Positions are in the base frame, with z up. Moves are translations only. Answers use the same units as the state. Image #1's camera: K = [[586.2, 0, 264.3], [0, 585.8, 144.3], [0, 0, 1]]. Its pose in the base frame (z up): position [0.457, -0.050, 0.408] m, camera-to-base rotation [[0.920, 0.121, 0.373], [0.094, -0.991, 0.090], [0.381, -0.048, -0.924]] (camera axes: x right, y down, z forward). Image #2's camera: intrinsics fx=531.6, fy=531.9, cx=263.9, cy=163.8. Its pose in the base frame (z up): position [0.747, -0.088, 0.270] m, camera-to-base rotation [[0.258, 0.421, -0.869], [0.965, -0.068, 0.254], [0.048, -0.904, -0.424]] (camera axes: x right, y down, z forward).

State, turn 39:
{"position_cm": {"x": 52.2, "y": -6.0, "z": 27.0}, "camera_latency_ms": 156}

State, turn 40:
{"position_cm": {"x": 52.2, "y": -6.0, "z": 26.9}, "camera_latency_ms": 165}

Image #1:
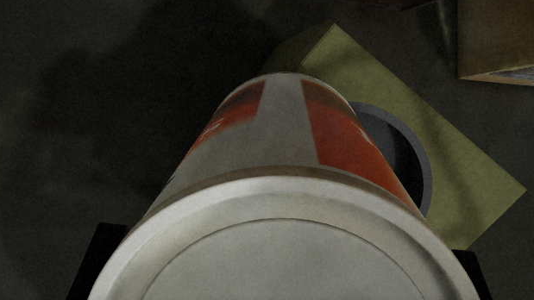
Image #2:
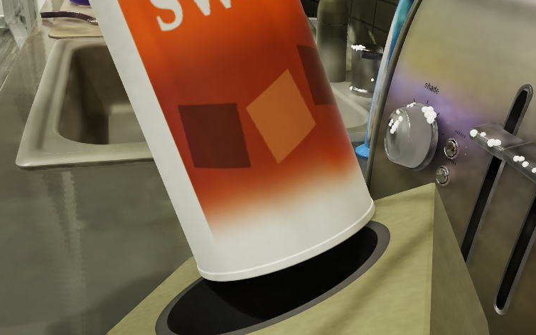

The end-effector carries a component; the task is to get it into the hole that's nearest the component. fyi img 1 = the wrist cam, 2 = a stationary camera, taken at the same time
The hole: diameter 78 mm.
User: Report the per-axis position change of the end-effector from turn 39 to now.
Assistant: {"x": 0.0, "y": 0.0, "z": -0.1}

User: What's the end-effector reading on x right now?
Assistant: 52.2 cm

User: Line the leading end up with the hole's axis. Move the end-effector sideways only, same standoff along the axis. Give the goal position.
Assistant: {"x": 55.2, "y": -7.6, "z": 27.6}
